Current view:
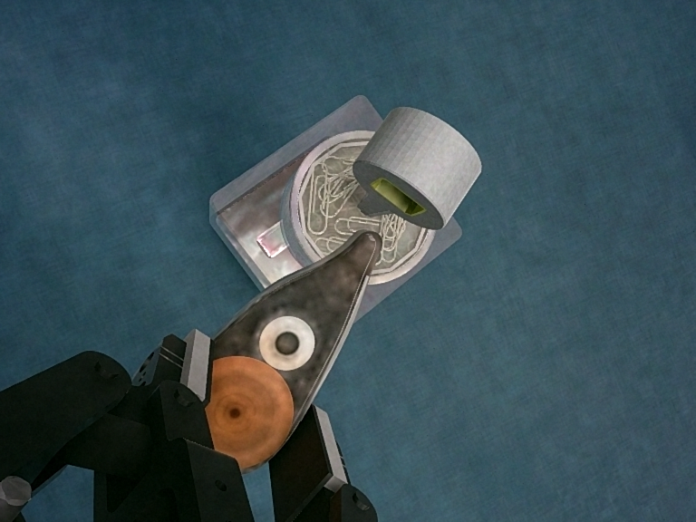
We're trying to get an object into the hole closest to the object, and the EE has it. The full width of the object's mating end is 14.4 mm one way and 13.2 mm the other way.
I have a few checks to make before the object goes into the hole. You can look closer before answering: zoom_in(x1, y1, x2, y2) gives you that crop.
zoom_in(230, 110, 510, 390)
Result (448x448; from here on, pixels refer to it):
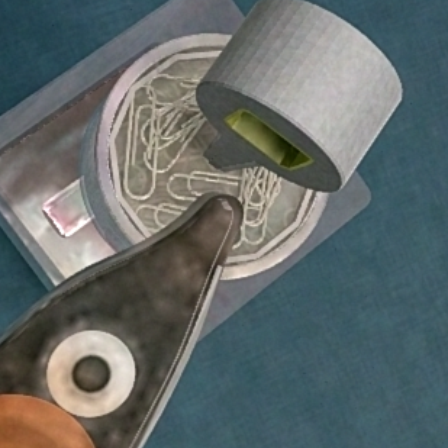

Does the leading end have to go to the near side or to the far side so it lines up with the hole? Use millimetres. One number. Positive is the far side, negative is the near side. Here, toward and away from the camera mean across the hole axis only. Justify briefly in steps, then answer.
Leading end at [231, 196], hole at [267, 140]
Gap along the axis ≈ 14.1 mm
Pushed straight in, it lands at [271, 139]
Its miss has a component of 3.3 px to the near side
Scale that way ≈ 1.53 px/mm
Offset = 3.3 / 1.53 = 2.2 mm
Answer: 2.2

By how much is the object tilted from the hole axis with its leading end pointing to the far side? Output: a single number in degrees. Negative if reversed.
-8

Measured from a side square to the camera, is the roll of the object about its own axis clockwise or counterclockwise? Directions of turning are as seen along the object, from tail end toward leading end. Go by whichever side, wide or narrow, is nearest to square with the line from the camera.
clockwise

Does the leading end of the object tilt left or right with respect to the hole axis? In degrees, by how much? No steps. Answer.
right, 4°
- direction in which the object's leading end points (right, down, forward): [0.62, -0.78, 0.03]
